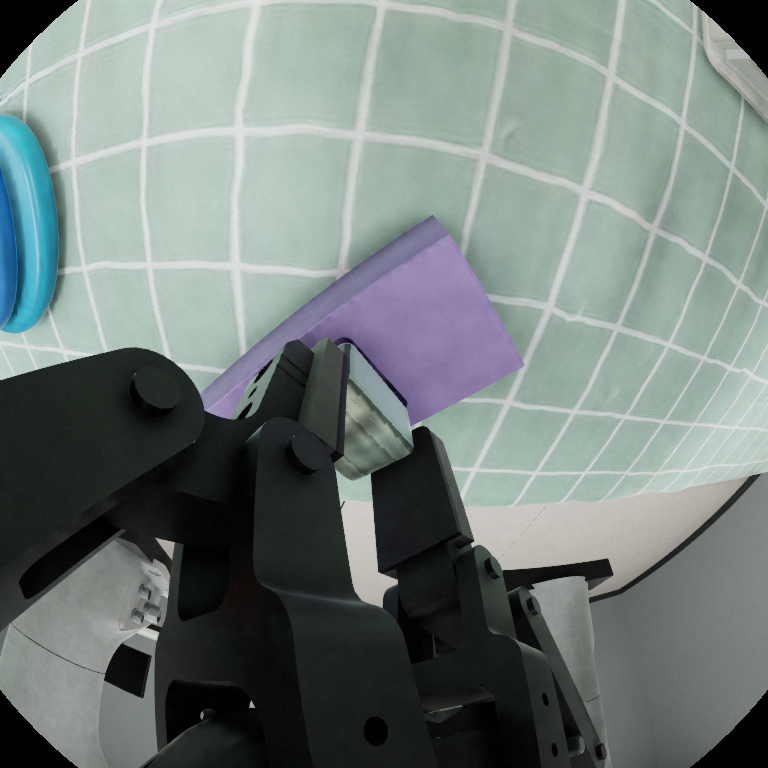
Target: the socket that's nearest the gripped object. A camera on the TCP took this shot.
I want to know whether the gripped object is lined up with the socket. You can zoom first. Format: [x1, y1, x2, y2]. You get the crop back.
[260, 300, 470, 510]
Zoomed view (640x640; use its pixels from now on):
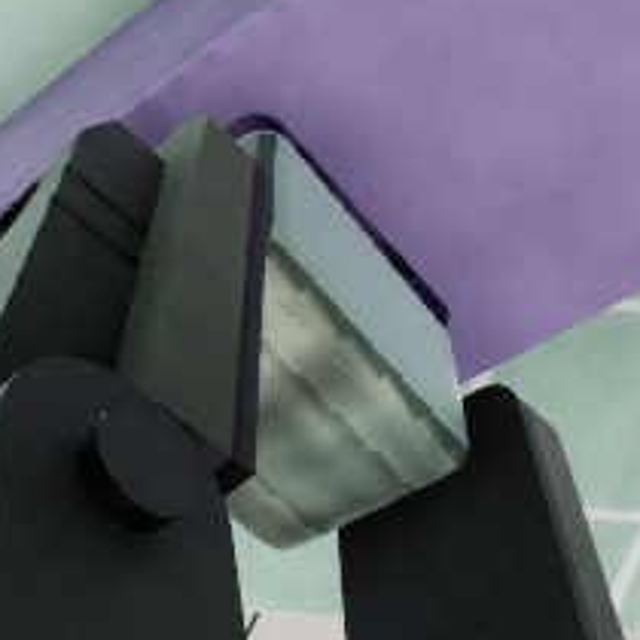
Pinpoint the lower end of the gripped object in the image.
(274, 287)
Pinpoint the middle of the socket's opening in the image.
(273, 277)
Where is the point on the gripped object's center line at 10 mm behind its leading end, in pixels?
(272, 354)
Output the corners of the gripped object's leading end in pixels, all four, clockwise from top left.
(84, 237), (270, 111), (453, 333), (279, 428)
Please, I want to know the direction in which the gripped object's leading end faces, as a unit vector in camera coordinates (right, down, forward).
[-0.06, -0.57, 0.82]
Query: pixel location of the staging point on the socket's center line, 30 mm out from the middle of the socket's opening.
(247, 513)
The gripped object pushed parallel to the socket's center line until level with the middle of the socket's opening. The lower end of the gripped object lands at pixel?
(277, 262)
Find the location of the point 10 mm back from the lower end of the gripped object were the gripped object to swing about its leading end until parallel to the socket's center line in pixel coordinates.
(266, 358)
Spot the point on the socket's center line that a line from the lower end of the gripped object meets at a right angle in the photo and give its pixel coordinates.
(270, 302)
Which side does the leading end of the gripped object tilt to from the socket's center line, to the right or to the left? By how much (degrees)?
3 degrees left
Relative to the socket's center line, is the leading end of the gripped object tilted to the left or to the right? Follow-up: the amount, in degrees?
3 degrees left
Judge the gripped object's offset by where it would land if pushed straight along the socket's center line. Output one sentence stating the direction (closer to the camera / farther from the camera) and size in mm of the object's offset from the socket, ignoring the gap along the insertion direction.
The object is 2.0 mm closer to the camera.
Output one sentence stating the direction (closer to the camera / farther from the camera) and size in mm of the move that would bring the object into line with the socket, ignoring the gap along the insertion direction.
Move it 2.0 mm farther from the camera.
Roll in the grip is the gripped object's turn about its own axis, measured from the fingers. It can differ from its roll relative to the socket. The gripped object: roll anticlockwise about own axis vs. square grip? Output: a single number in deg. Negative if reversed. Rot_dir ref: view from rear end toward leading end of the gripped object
-8
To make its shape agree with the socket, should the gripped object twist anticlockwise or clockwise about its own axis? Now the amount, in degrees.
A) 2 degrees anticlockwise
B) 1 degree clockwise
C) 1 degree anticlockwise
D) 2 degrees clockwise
A
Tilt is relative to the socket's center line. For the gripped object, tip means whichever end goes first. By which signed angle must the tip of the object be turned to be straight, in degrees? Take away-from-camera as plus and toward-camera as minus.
-3°
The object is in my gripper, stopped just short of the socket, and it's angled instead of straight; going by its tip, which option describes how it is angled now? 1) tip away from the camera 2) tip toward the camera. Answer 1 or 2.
1
